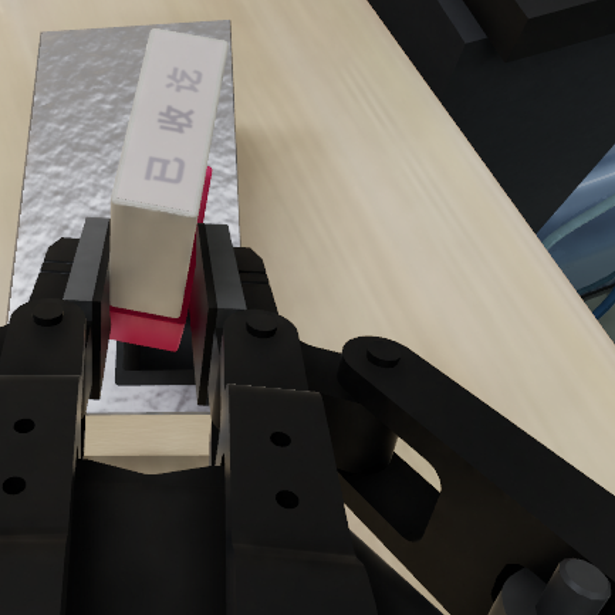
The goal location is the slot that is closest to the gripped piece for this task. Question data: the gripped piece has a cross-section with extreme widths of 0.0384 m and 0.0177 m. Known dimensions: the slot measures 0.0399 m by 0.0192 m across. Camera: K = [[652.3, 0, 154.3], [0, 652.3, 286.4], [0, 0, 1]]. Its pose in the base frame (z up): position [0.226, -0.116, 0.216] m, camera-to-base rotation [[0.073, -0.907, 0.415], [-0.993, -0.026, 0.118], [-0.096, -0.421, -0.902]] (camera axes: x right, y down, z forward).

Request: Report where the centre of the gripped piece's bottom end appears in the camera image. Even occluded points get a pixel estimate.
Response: (155, 272)
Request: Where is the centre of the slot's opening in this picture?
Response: (160, 299)
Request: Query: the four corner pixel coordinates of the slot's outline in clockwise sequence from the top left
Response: (127, 236), (194, 234), (196, 369), (122, 370)
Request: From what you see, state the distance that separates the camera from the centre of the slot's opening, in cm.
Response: 17.7 cm
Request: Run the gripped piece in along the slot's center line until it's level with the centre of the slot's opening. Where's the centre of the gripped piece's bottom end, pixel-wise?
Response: (161, 299)
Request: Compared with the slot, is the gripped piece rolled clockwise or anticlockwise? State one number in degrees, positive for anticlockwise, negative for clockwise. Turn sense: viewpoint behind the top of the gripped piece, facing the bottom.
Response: -10
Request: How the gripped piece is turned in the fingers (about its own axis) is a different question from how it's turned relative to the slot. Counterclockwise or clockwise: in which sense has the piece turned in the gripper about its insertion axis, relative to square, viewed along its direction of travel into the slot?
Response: Clockwise
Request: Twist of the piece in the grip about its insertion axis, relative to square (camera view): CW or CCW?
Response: CW
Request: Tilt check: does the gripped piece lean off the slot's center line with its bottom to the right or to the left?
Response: left
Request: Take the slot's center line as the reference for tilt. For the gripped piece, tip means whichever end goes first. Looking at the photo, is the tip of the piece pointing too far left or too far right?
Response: It's pointing too far left.
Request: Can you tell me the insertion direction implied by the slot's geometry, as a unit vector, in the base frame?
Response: [0.00, 0.00, -1.00]
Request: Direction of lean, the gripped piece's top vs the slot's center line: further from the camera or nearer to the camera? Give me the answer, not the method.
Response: nearer
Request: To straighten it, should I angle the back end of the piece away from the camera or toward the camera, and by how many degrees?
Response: Away from the camera, 6 degrees
